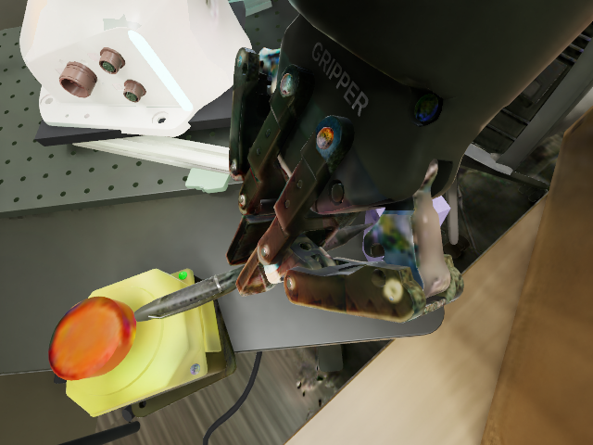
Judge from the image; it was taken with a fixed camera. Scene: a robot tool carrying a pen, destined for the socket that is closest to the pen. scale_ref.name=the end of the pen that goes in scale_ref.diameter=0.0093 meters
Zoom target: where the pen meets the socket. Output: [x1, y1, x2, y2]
[310, 180, 410, 280]
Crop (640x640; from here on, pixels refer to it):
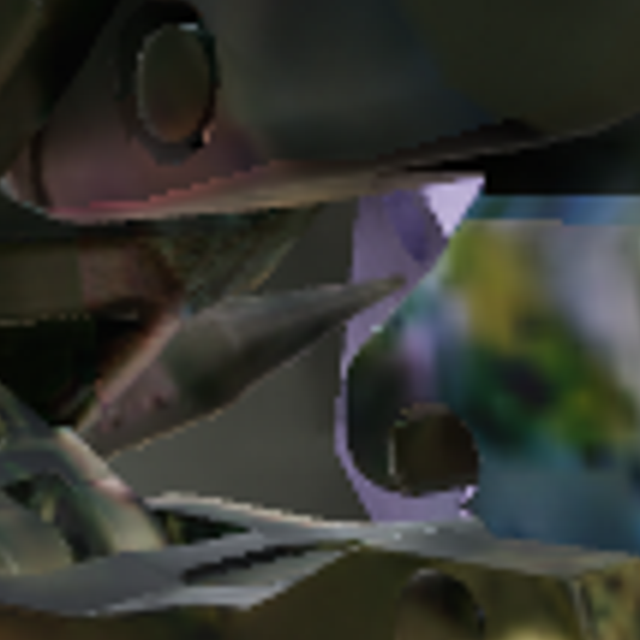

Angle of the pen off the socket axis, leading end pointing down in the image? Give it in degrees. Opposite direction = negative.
0
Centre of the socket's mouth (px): (403, 214)
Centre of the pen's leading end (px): (402, 280)
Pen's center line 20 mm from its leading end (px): (216, 351)
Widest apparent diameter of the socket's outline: 108 px
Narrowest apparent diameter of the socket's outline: 29 px
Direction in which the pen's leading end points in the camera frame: [0.92, -0.34, 0.21]
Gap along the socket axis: 2.8 mm
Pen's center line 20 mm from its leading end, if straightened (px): (207, 356)
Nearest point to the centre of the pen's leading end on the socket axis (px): (376, 224)
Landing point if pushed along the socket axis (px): (429, 269)
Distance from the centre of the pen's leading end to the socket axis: 5.9 mm
